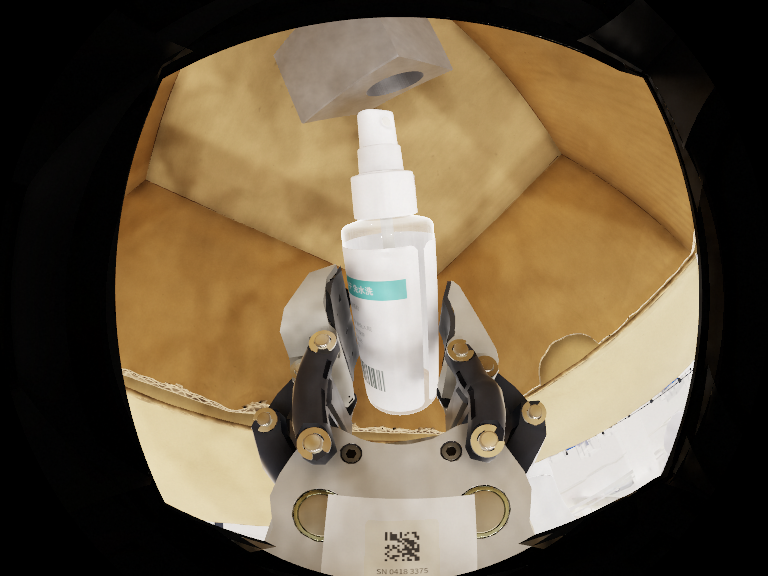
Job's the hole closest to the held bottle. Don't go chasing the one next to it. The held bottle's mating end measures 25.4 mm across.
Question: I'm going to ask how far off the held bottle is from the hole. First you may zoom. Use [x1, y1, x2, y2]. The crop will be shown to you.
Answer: [250, 40, 570, 360]
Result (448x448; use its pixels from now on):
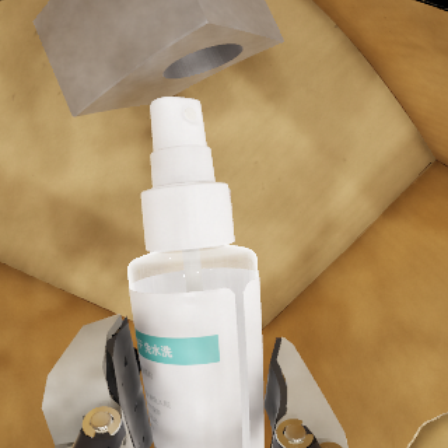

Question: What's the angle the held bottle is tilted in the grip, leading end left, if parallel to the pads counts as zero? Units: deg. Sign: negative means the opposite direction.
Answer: 3

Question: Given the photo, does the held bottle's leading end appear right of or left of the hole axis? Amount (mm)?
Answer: 12.8 mm left

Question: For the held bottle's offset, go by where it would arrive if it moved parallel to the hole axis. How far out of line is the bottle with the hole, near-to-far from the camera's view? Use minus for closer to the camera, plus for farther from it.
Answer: -9.4 mm

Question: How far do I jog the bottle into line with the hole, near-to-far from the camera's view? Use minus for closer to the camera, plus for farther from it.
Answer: +9.4 mm

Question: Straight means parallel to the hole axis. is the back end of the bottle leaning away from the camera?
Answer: no

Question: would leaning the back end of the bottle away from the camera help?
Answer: yes

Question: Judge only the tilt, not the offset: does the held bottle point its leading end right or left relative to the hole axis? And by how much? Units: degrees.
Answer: 15° right
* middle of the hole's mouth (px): (203, 61)
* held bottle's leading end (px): (174, 101)
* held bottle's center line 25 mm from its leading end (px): (183, 180)
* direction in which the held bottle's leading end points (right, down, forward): [-0.10, -0.93, -0.34]

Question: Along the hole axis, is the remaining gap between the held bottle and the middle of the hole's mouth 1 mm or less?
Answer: no
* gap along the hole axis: 11.7 mm
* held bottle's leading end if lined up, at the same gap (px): (216, 92)
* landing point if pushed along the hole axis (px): (160, 68)
